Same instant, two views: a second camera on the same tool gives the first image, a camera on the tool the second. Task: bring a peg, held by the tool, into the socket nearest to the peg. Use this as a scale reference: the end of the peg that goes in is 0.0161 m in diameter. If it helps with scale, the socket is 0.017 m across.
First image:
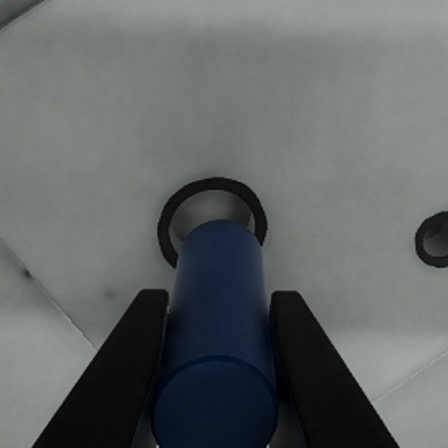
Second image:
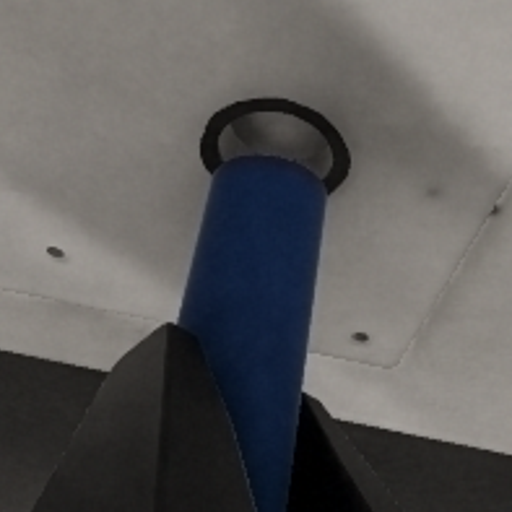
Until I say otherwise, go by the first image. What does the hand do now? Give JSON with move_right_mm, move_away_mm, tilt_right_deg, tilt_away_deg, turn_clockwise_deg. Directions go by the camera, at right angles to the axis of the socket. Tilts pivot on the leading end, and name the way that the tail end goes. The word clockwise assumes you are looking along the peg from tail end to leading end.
{"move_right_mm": -0.8, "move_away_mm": -2.2, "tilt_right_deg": 4, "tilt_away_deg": 5, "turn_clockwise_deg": 0}
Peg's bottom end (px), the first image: (220, 258)
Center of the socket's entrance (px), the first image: (212, 229)
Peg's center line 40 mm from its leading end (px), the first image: (217, 374)
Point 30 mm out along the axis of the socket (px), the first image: (222, 308)
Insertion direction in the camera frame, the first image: [-0.19, -0.21, 0.96]
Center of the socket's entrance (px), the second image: (274, 156)
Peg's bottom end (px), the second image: (269, 189)
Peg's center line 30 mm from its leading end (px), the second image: (230, 398)
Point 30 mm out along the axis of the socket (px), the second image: (236, 331)
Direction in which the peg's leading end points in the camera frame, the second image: [0.16, -0.85, 0.50]
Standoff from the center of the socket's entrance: 8.6 mm
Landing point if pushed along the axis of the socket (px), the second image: (278, 145)
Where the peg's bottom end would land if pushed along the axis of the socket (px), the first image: (218, 239)
